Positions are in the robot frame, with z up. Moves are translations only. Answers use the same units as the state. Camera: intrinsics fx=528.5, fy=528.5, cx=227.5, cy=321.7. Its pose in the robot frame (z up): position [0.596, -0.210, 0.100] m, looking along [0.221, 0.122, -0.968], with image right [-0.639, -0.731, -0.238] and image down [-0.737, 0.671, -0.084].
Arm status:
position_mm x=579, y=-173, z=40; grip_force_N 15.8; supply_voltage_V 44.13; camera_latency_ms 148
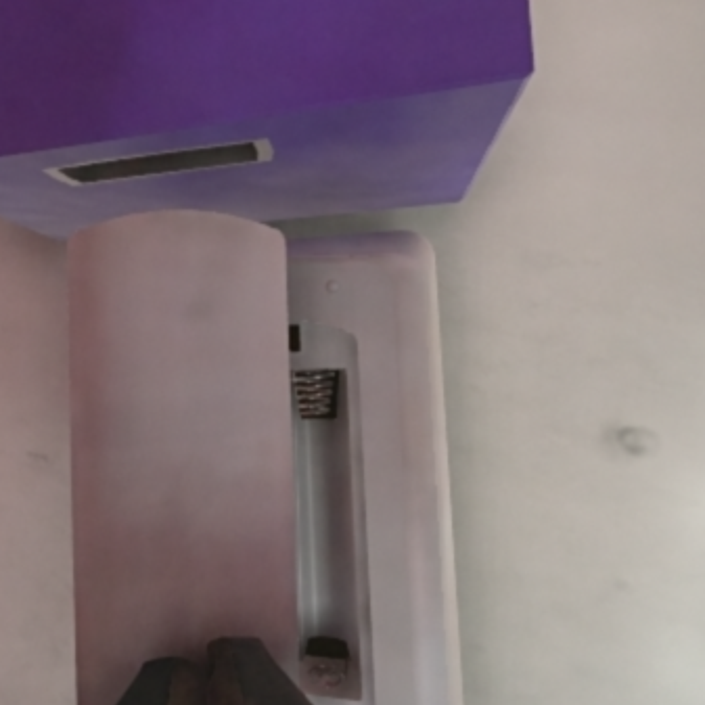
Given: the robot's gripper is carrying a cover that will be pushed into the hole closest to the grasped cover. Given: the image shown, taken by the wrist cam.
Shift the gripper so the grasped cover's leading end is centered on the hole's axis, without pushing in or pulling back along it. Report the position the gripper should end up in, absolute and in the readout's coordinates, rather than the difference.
x=583, y=-169, z=31
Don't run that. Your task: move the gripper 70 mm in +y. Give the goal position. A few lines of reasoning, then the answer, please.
Now at x=579, y=-173, z=40
Move by x=0, y=70, z=0
x: 579 + 0 = 579
y: -173 + 70 = -103
z: 40 + 0 = 40
Answer: x=579, y=-103, z=40
